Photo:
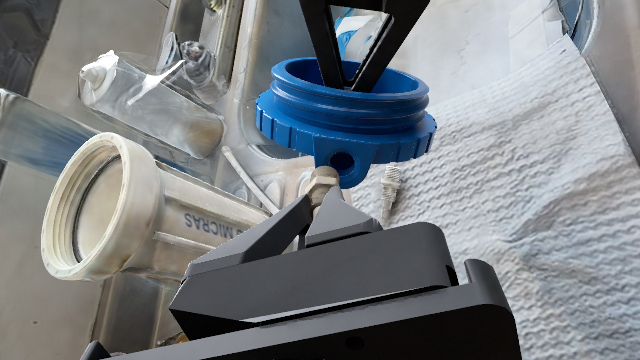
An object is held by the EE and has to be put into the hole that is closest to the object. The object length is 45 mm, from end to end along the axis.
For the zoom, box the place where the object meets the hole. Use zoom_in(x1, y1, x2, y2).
zoom_in(260, 110, 360, 210)
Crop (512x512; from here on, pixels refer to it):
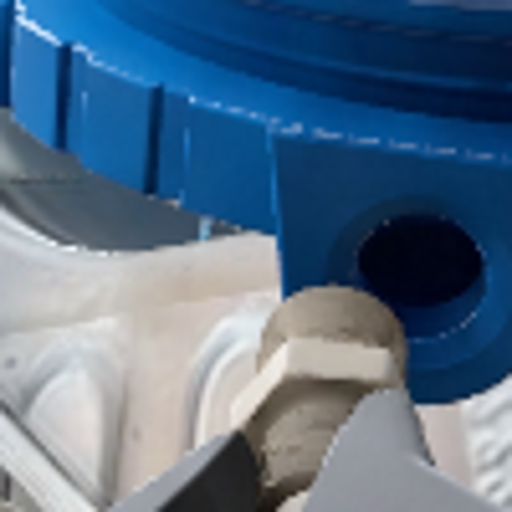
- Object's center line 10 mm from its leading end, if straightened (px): [327, 395]
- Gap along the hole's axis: 22.5 mm
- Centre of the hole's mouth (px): [419, 285]
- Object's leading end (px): [333, 346]
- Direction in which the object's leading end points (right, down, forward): [0.04, -0.51, 0.86]
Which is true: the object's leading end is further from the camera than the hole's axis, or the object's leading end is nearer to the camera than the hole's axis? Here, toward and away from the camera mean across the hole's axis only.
Nearer
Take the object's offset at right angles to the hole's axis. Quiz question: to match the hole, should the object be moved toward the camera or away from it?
Away from it
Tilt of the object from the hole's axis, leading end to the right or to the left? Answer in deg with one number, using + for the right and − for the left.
-1
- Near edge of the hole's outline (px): [426, 204]
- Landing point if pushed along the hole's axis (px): [345, 250]
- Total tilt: 5 degrees
